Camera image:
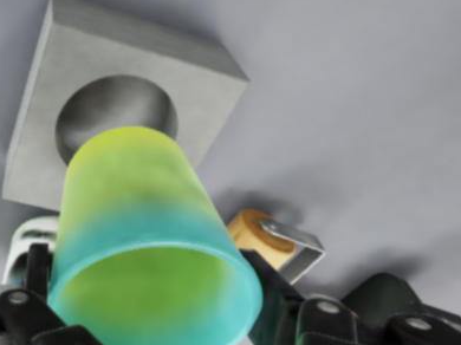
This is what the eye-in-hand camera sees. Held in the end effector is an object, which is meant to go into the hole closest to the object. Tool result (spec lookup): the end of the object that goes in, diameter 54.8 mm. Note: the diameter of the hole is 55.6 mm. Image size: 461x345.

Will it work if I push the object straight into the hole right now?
No. Shift the object 7.7 mm toward the viewer. Then guide it straight in.
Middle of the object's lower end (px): [125, 178]
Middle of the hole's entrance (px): [116, 134]
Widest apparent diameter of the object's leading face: 121 px
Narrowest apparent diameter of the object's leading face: 97 px
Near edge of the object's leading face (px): [115, 126]
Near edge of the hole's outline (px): [104, 77]
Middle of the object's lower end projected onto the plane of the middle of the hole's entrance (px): [119, 148]
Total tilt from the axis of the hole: 1°
